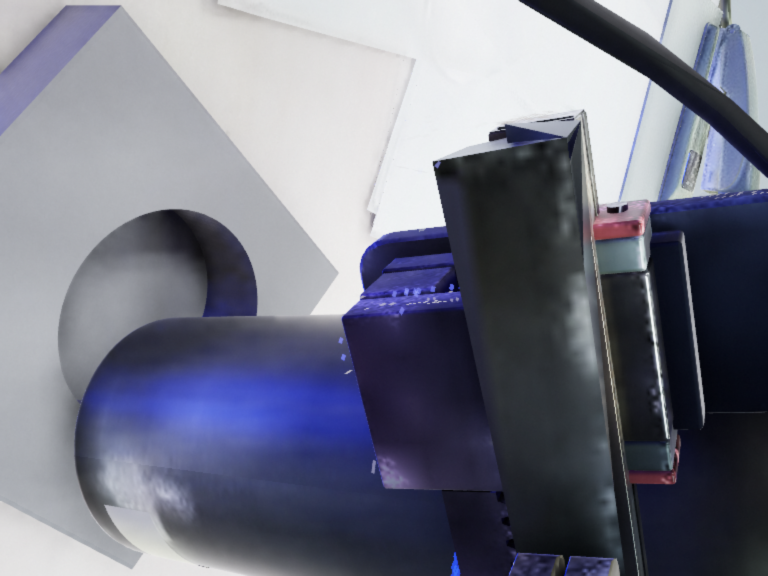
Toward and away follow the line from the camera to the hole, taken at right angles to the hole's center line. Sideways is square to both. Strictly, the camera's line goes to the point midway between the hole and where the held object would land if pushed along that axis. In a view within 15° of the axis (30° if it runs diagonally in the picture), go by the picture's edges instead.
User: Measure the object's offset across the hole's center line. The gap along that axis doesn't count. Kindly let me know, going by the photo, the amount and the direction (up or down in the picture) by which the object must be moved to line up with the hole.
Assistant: Up, 30 mm

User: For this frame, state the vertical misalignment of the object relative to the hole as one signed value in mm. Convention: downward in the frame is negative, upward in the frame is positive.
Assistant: -30 mm

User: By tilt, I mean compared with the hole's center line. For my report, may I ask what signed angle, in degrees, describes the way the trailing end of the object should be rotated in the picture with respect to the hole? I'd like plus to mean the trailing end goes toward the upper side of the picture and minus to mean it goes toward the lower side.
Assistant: -17°

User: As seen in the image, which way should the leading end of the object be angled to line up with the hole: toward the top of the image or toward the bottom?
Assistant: top
